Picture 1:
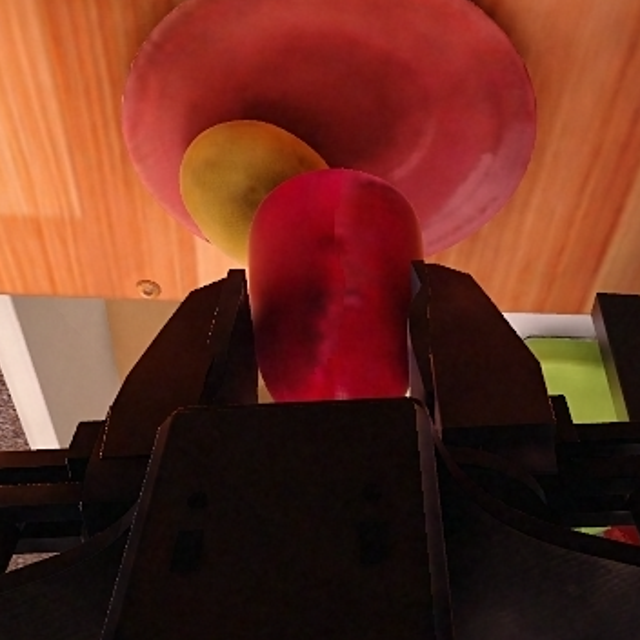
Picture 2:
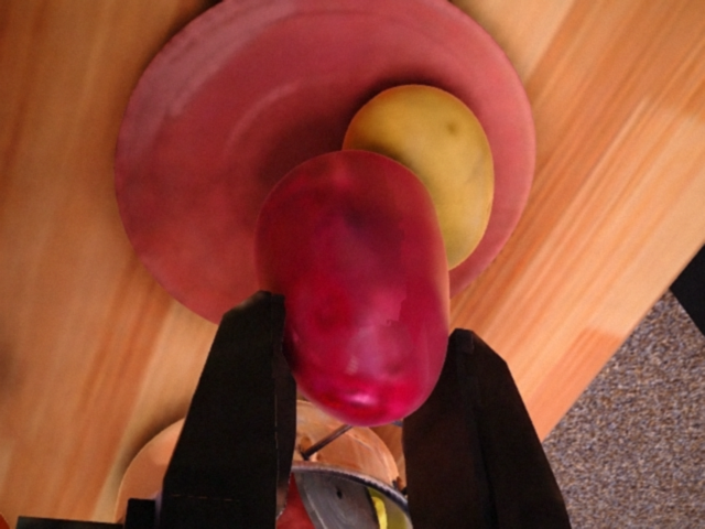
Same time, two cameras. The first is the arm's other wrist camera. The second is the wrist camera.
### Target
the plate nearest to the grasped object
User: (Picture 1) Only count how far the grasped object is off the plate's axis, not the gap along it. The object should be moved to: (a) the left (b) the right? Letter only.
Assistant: a

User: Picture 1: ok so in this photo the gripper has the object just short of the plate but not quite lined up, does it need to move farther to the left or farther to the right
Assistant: farther to the left

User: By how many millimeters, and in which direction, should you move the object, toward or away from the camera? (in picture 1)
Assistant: 4.1 mm toward the camera

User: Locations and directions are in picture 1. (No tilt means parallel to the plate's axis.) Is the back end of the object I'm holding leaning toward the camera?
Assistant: Yes.

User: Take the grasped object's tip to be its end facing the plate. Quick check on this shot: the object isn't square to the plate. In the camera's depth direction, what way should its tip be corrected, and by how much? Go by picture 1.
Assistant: Toward the camera, 1.6°
